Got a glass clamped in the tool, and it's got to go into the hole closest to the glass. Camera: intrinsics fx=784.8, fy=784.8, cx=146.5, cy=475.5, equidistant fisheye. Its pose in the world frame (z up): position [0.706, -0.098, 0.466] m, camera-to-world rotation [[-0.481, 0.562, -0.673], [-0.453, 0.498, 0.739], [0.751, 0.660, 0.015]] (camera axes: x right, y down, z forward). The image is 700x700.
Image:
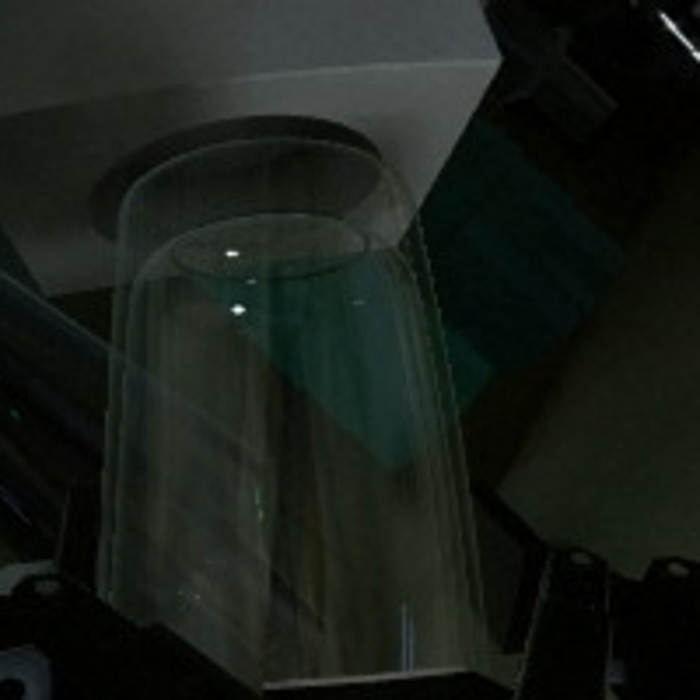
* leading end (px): [265, 197]
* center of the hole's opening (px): [236, 195]
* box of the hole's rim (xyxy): [87, 115, 383, 255]
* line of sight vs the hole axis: 64°
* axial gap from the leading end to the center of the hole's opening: 4.5 mm
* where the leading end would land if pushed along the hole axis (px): [261, 180]
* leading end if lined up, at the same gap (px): [240, 213]
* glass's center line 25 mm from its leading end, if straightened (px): [287, 304]
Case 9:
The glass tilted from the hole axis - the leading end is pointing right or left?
right
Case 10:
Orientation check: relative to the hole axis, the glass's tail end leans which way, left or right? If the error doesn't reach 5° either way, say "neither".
left
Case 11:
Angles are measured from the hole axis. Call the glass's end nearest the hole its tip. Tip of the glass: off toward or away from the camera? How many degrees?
Toward, 2°
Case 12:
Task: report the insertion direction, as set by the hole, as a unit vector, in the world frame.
[-0.56, -0.34, -0.75]
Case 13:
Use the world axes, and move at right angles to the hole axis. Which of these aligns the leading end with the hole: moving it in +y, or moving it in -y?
+y
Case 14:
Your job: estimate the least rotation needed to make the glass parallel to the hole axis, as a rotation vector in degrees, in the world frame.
[5, -3, -2]
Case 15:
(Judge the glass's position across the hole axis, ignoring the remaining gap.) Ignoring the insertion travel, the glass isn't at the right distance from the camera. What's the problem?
It's too close to the camera.
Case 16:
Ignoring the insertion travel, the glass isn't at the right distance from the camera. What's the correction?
Move it farther from the camera.
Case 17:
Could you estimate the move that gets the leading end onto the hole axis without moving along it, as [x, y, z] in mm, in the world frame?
[-1.2, 7.7, -2.6]
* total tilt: 7°
